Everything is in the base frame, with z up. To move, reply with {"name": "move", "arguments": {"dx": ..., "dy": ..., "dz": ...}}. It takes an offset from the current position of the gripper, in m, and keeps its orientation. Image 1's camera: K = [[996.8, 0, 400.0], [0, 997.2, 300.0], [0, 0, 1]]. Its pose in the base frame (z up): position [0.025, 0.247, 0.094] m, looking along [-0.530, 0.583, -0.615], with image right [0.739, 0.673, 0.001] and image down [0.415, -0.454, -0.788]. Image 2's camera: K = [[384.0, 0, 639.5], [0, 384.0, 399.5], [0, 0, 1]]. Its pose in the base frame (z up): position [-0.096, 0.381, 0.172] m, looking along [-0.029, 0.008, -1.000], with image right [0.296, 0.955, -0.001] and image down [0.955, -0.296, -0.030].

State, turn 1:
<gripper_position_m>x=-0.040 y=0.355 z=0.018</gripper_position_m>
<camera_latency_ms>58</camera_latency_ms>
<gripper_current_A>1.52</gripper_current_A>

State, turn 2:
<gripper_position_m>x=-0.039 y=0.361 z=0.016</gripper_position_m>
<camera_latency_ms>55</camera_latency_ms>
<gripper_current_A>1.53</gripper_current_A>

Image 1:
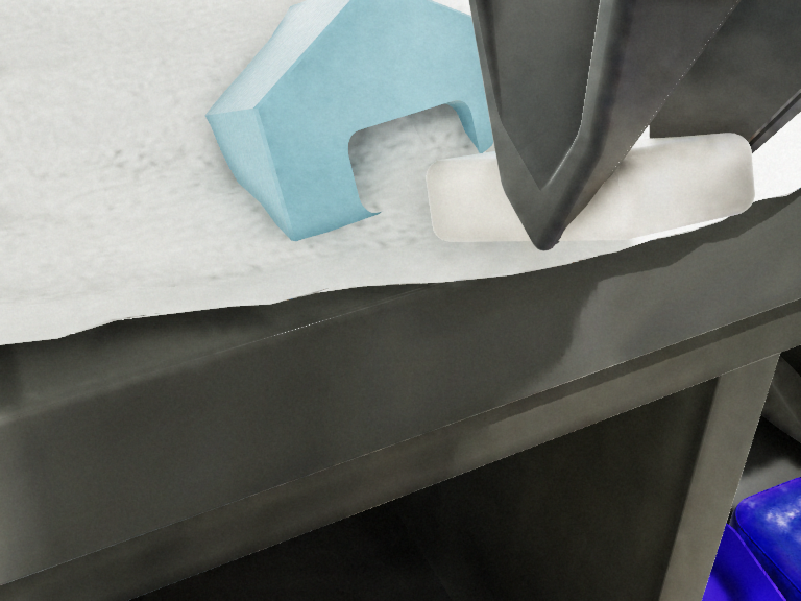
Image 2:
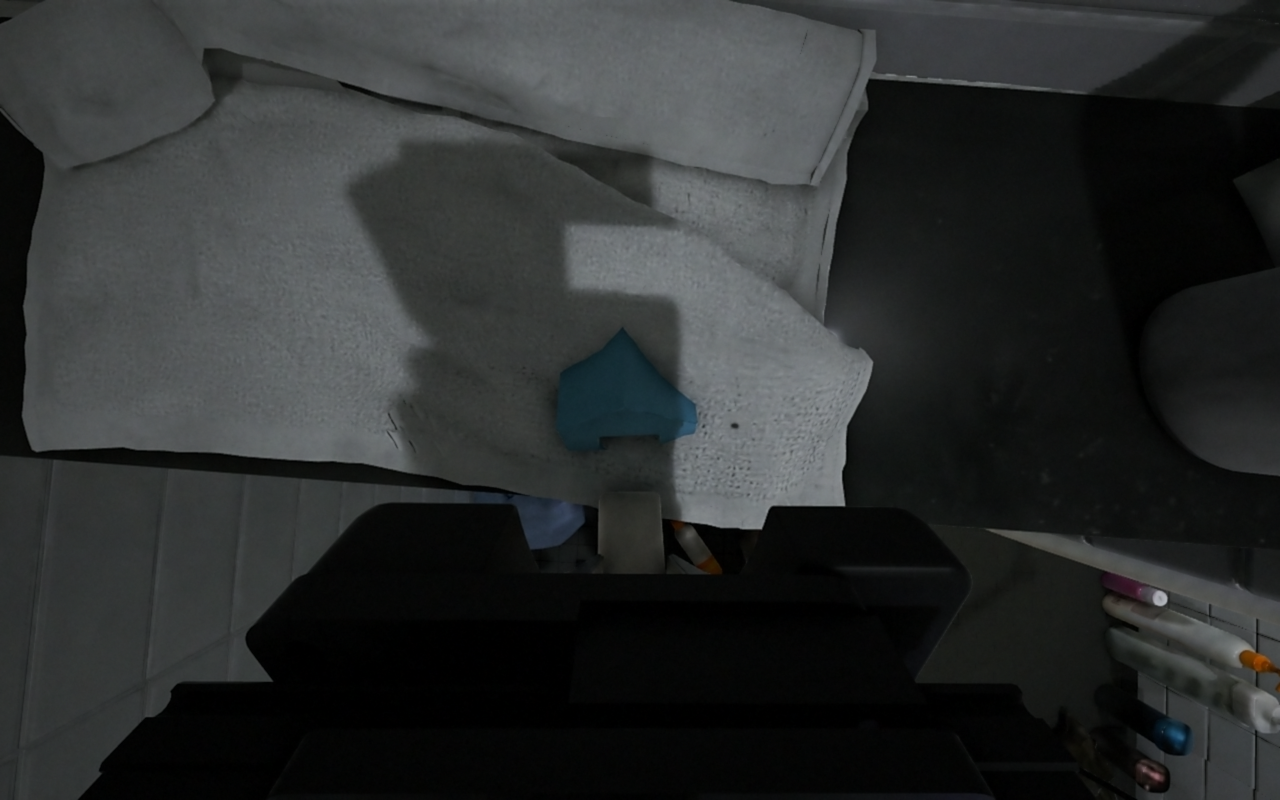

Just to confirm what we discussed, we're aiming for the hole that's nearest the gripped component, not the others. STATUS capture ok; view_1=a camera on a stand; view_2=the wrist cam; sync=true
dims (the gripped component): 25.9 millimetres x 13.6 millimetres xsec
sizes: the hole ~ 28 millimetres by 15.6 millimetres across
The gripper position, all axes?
x=-0.039 y=0.361 z=0.016
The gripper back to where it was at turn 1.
{"name": "move", "arguments": {"dx": -0.001, "dy": -0.006, "dz": 0.002}}
